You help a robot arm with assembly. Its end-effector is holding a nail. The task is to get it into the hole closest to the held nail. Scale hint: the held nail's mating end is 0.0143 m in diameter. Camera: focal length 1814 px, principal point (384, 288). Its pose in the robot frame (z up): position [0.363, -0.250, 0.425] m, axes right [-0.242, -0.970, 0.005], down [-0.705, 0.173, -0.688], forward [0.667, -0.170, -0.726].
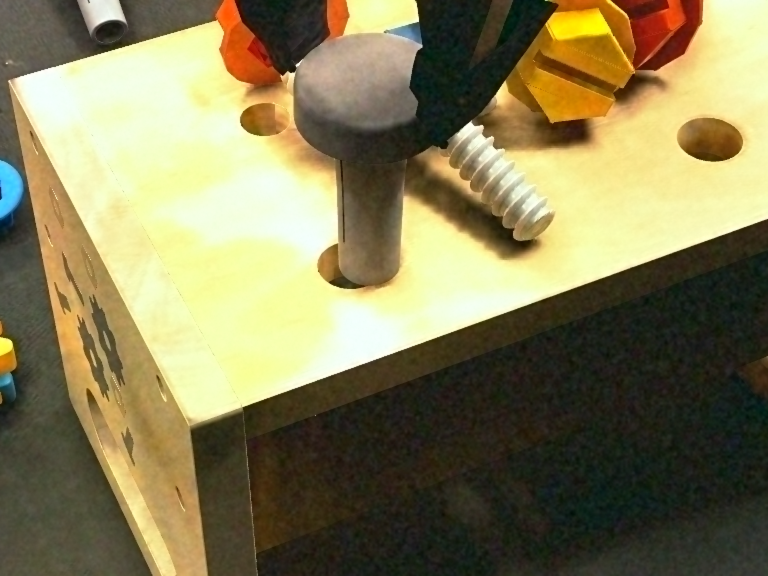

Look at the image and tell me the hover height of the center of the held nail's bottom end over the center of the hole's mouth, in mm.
1 mm

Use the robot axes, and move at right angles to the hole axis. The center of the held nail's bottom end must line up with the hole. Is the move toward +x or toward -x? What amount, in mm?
+x, 2 mm

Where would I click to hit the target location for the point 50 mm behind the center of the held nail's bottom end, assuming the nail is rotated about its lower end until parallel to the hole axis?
(369, 97)

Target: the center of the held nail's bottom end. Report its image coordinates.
(369, 264)

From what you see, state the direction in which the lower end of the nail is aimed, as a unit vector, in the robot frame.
[-0.01, 0.01, -1.00]

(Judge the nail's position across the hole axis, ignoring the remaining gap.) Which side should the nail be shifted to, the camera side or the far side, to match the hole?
The far side, 1 mm.

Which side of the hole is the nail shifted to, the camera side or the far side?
The camera side, 1 mm.

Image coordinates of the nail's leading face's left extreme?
(338, 264)

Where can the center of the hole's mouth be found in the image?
(351, 264)

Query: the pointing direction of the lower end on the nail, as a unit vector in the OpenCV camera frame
[-0.01, 0.70, 0.72]

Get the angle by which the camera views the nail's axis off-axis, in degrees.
45°

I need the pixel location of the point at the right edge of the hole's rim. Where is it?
(384, 264)

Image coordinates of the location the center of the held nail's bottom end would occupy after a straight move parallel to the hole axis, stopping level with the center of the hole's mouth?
(369, 266)

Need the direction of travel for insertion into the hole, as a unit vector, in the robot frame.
[0.00, 0.00, -1.00]

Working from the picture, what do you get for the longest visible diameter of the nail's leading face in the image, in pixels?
61 px

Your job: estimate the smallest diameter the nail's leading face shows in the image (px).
43 px

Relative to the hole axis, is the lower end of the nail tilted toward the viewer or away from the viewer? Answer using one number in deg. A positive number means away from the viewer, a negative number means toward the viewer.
-1

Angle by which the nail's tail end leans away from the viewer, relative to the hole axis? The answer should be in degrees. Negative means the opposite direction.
1
